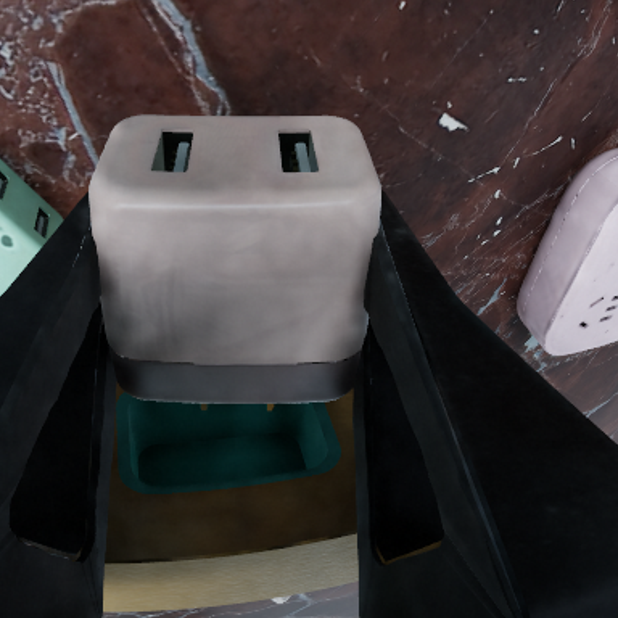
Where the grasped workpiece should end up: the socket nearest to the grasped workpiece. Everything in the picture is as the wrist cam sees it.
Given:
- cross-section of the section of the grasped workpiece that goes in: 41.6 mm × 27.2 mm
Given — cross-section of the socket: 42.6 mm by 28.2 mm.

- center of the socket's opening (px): (225, 430)
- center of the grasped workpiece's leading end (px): (237, 402)
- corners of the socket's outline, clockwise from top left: (127, 391), (302, 374), (334, 464), (132, 488)
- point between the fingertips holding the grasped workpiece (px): (237, 214)
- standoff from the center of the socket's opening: 18.5 mm
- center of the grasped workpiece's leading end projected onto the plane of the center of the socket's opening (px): (235, 447)
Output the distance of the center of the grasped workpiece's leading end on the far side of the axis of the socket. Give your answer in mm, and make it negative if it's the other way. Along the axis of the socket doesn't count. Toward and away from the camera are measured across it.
-4.7
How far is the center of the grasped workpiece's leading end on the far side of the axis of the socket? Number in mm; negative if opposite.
-4.7
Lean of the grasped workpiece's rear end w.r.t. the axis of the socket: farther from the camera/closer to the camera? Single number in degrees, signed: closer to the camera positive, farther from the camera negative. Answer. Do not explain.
0
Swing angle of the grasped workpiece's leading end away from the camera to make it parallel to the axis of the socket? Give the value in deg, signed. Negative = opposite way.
0
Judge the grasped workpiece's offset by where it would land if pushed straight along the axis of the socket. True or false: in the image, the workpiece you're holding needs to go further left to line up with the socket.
True
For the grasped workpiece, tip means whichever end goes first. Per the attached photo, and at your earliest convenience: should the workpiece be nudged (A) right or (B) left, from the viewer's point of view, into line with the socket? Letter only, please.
B
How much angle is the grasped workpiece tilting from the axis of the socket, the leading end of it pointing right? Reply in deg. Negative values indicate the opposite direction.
1
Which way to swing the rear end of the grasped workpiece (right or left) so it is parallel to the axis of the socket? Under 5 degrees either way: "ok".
ok
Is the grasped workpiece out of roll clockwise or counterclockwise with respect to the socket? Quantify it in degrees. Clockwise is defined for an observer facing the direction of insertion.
clockwise, 10 degrees
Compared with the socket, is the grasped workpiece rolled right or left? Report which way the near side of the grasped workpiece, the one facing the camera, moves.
left
